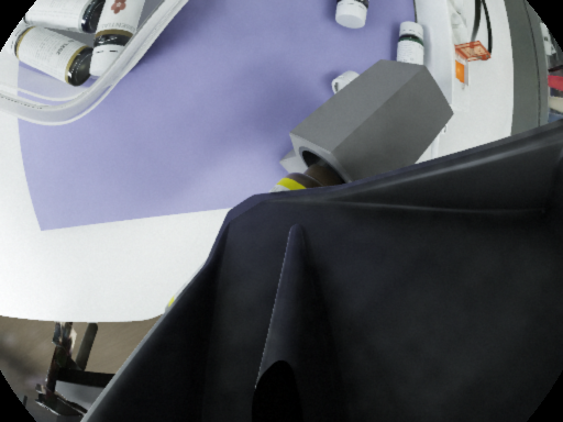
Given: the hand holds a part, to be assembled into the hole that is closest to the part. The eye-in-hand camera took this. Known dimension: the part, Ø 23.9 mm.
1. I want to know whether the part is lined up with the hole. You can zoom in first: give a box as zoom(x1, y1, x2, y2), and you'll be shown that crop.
zoom(280, 120, 400, 240)
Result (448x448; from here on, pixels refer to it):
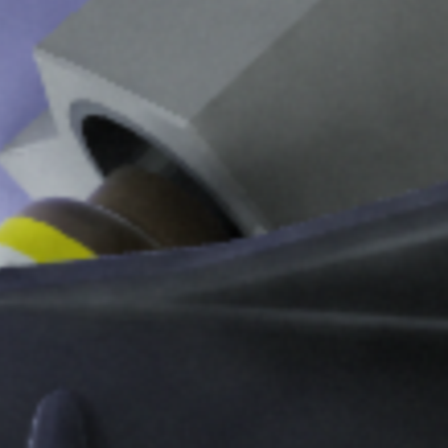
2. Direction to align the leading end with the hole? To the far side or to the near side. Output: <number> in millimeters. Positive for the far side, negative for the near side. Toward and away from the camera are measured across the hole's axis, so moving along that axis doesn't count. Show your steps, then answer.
Leading end at [175, 230], hole at [180, 223]
Gap along the axis ≈ 2.4 mm
Pushed straight in, it lands at [193, 213]
Its miss has a component of 16.2 px to the near side
Scale that way ≈ 2.53 px/mm
Offset = 16.2 / 2.53 = 6.4 mm
Answer: 6.4
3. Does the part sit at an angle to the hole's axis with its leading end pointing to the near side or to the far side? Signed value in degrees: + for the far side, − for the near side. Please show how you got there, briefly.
If it were straight, the part would be seen about 77° from end-on
It's seen about 67° from end-on
Its rear end leans 77 - 67 = 10° to the near side, so its leading end points to the far side
Answer: 10
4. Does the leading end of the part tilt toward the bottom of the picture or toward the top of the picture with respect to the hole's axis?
Up
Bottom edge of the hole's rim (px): [277, 327]
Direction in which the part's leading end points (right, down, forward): [0.67, -0.72, 0.17]
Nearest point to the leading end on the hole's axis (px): [164, 239]
